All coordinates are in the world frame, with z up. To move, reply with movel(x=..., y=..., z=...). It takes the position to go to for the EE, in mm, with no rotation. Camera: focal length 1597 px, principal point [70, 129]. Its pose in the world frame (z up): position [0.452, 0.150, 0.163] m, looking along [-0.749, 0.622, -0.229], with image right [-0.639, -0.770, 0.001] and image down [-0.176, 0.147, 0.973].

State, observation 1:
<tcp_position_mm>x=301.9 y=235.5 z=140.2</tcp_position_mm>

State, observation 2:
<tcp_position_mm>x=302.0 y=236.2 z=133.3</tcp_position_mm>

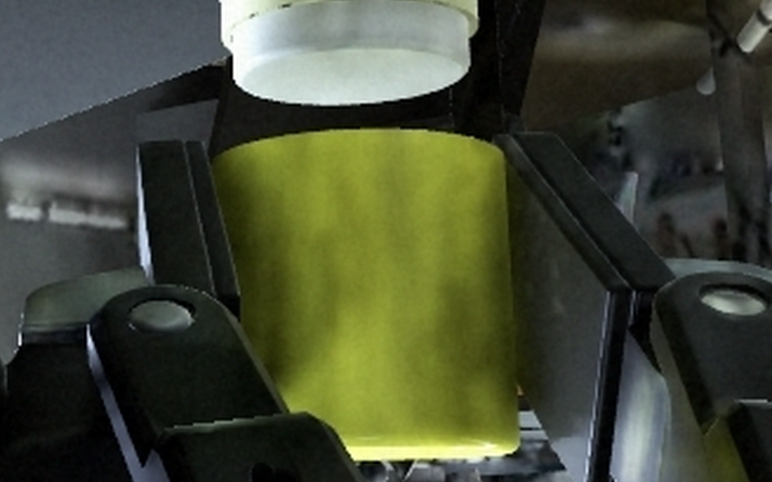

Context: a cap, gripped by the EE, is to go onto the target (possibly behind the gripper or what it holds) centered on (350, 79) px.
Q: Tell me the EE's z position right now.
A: 133.3 mm

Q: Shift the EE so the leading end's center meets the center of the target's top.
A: movel(x=300.8, y=236.9, z=123.9)
